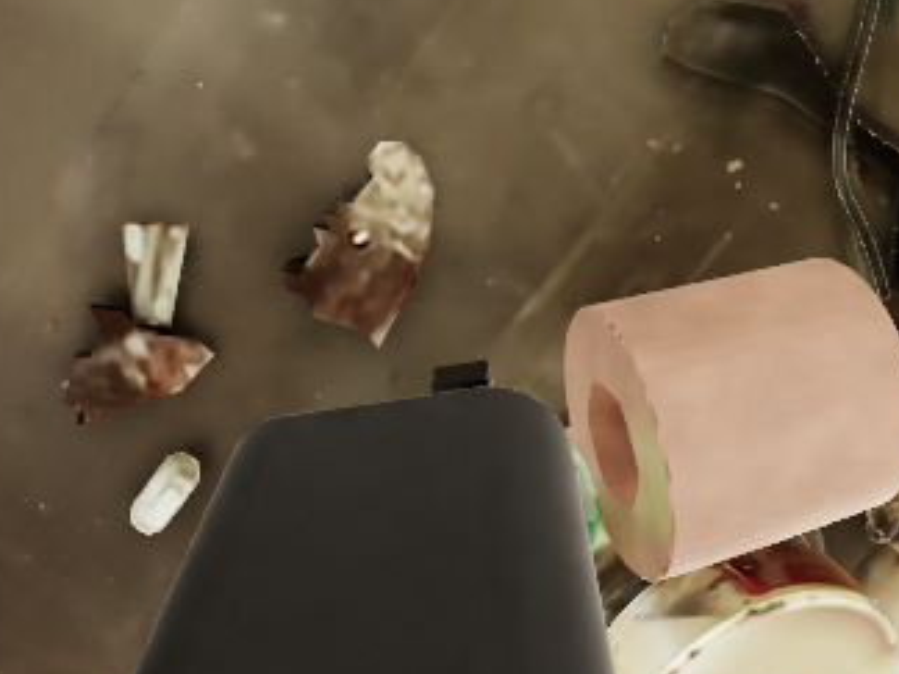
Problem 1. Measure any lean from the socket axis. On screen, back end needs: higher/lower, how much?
Higher, 3°

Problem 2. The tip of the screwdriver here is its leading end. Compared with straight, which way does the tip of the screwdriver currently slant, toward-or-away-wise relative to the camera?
Toward the camera

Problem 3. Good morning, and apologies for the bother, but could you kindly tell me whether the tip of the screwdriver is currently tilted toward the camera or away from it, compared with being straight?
Toward

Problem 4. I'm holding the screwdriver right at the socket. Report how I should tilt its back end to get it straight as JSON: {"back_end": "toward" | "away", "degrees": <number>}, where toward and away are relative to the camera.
{"back_end": "toward", "degrees": 4}

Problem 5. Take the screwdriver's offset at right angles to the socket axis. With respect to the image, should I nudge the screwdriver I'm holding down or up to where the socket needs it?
up

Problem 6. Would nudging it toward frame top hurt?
No

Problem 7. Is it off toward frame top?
No
